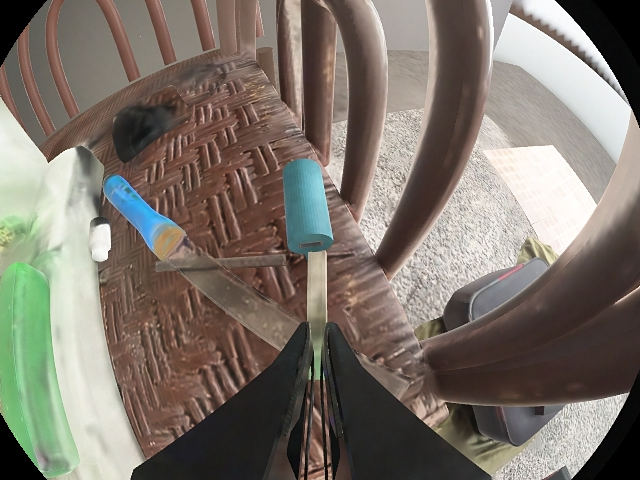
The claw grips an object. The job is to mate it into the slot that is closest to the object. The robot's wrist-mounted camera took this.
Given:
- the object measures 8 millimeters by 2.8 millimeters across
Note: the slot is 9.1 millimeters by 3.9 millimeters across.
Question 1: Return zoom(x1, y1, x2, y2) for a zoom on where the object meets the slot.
zoom(270, 220, 370, 320)
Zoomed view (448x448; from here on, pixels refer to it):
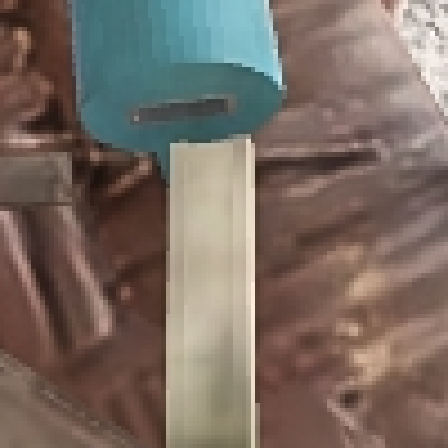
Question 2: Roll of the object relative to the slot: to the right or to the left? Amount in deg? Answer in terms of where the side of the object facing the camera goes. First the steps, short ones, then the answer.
Across its leading end, its midline runs from (174, 148) to (250, 141)
Matched to the slot, that would run from (172, 145) to (251, 144)
So it's rolled about 13° to the left
Answer: 13° left
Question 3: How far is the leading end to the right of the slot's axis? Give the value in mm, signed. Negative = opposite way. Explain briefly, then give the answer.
Leading end at (212, 144), slot at (182, 110)
Gap along the axis ≈ 3.1 mm
Pushed straight in, it lands at (208, 117)
Its miss has a component of 24.8 px to the right
Scale that way ≈ 9.76 px/mm
Offset = 24.8 / 9.76 = 2.5 mm
Answer: 2.5
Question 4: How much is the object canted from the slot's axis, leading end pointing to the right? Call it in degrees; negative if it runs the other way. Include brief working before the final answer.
Leading end at (212, 144)
30 mm back along its center line: (211, 438)
If it were straight, that would be at (252, 435)
The difference has a component of 41.6 px to the left
At about 10.72 px/mm, that's 41.6 / 10.72 = 3.9 mm
Its rear end leans asin(3.9 / 30) = 7° that way, so its leading end points to the right
Answer: 7
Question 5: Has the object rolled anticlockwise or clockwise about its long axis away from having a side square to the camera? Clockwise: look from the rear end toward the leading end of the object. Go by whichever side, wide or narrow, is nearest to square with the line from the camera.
Anticlockwise
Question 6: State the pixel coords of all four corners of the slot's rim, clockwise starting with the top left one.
(136, 107), (226, 96), (227, 113), (139, 124)
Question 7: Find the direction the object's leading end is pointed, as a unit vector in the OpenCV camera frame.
[0.00, -0.90, 0.45]
